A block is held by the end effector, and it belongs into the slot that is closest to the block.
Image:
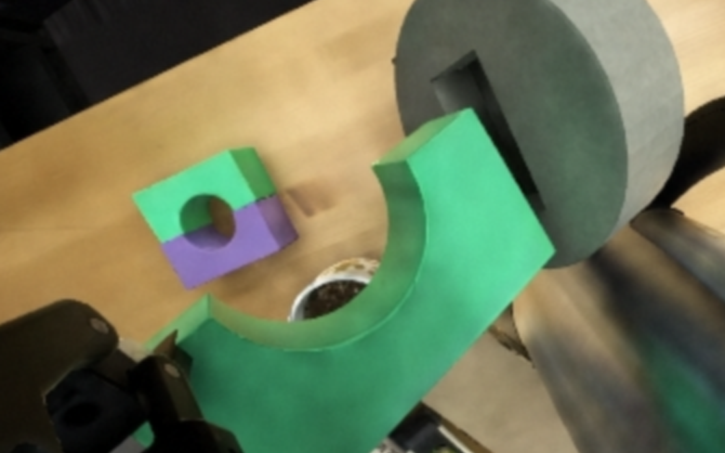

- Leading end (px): (491, 185)
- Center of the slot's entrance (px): (486, 143)
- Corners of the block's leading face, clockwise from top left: (428, 121), (472, 104), (557, 251), (505, 244)
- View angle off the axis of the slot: 51 degrees
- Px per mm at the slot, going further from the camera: 1.4
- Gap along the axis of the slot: 11 mm
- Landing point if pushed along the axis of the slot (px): (508, 174)

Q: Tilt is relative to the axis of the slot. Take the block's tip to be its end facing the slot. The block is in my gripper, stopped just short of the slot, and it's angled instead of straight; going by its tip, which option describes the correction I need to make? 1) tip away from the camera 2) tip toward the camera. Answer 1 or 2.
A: 1

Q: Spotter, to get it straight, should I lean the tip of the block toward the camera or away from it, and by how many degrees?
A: Away from the camera, 6°

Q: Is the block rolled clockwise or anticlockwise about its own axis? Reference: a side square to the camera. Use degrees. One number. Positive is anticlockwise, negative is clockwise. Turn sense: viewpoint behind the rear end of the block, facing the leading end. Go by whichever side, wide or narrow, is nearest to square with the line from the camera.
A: -22

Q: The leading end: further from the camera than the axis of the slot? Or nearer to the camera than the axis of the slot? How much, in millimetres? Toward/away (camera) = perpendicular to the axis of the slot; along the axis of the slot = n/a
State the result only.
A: Nearer, 3 mm

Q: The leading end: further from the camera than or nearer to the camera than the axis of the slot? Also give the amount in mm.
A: Nearer, 3 mm

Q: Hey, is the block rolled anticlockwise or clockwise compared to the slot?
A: Clockwise

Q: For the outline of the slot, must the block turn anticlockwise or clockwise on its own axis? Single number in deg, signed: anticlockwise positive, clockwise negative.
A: 5
